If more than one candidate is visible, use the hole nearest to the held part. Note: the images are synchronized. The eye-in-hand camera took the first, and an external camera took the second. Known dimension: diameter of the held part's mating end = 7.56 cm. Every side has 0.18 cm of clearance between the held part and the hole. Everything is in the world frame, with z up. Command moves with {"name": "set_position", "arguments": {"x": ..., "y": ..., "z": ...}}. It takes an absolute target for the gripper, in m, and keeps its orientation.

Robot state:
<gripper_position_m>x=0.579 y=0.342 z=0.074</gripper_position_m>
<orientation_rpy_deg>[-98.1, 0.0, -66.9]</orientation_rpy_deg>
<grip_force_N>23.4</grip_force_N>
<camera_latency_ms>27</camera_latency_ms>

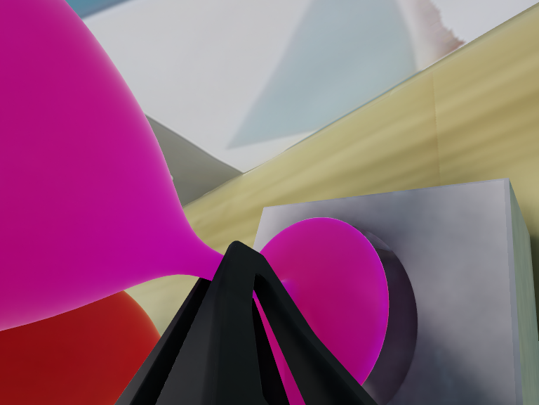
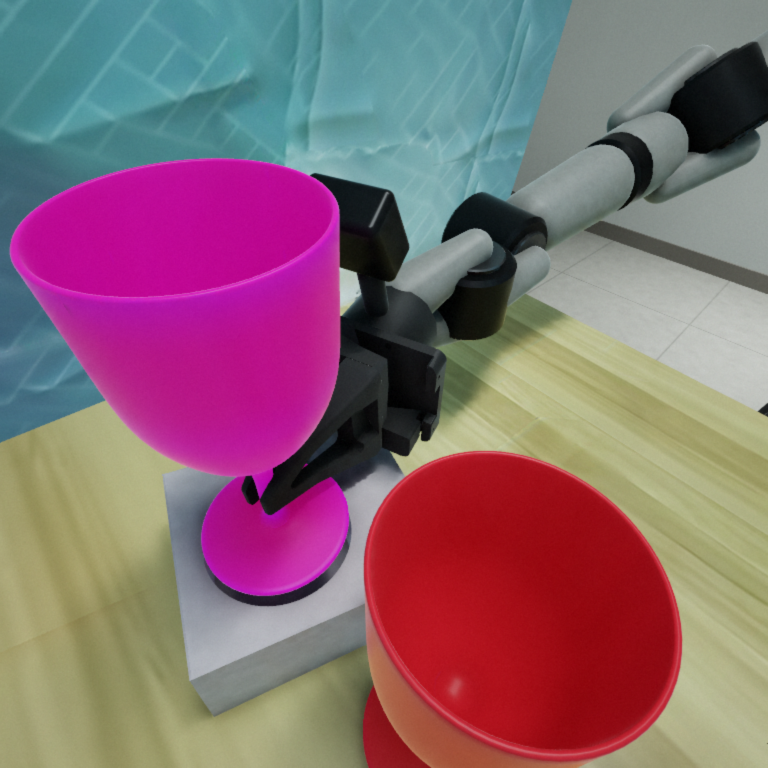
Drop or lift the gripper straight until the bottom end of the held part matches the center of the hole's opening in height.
{"name": "set_position", "arguments": {"x": 0.579, "y": 0.342, "z": 0.062}}

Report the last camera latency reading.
27 ms

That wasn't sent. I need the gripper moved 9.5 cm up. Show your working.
Now at x=0.579 y=0.342 z=0.074
Move by x=0.000 y=0.000 z=0.095
x: 0.579 + 0.000 = 0.579
y: 0.342 + 0.000 = 0.342
z: 0.074 + 0.095 = 0.169
Answer: {"name": "set_position", "arguments": {"x": 0.579, "y": 0.342, "z": 0.169}}
